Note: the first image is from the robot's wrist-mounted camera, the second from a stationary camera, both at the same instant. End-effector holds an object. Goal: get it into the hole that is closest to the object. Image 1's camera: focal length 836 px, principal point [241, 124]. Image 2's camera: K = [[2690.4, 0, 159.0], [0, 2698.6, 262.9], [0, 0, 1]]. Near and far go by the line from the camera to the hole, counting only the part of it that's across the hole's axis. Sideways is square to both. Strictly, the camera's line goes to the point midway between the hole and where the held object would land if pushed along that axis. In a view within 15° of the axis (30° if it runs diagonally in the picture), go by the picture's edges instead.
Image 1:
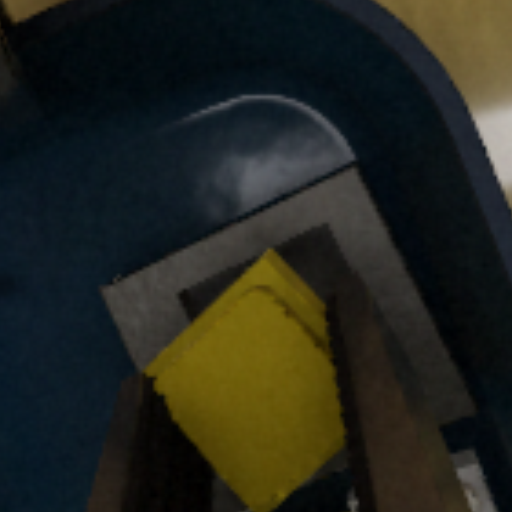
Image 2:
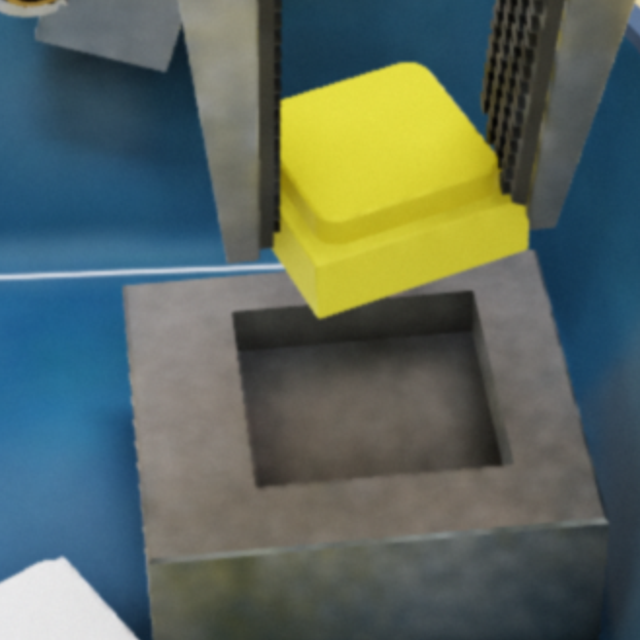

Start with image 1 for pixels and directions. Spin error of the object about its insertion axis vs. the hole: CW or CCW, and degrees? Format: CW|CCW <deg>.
CCW 18
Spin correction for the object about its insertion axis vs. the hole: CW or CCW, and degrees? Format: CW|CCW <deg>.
CW 18
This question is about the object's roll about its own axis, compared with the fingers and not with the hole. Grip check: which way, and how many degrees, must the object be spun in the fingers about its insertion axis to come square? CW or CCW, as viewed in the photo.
CW 17°
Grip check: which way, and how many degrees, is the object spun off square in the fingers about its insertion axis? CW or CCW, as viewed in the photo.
CCW 17°
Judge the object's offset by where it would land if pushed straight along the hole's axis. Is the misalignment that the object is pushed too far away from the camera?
No
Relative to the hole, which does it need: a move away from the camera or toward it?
away
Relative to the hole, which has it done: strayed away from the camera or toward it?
toward
